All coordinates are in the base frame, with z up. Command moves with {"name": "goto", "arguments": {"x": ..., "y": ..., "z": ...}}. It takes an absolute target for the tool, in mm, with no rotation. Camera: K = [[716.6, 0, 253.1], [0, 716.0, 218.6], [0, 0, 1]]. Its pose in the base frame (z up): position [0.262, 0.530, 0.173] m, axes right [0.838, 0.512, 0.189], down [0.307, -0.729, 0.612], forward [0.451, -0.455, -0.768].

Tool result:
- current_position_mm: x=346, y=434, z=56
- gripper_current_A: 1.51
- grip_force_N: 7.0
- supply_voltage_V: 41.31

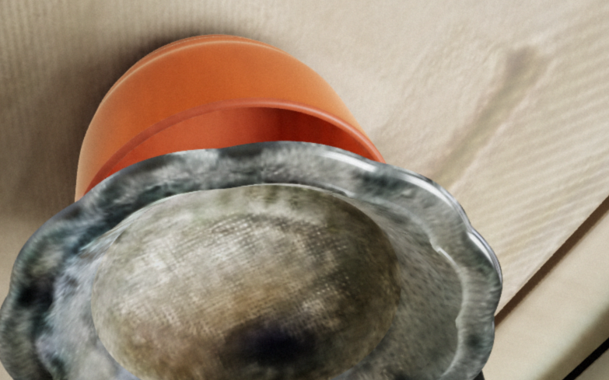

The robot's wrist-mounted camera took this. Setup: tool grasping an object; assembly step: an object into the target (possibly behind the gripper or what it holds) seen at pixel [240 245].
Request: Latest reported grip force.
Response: 7.0 N

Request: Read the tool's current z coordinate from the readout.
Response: 56 mm
